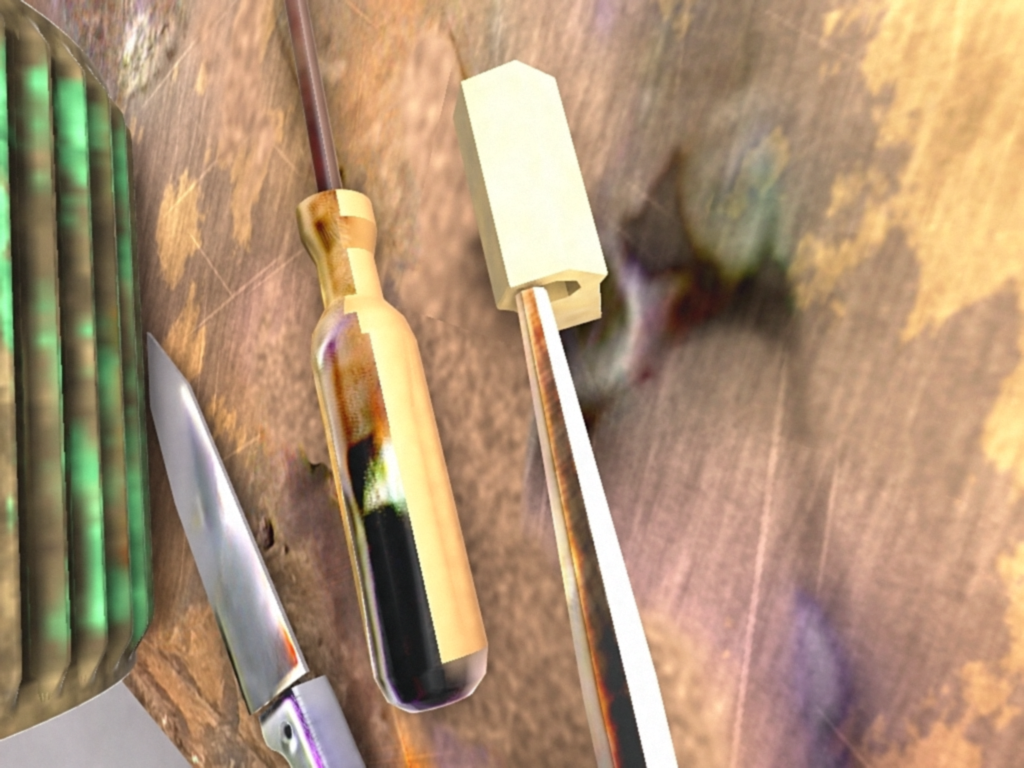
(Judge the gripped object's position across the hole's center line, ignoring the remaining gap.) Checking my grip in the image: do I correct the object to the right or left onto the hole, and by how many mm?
Right, 3.8 mm
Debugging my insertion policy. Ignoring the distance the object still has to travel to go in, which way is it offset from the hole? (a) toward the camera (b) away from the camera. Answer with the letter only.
a
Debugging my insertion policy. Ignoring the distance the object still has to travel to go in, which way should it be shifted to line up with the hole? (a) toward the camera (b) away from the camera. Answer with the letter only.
b
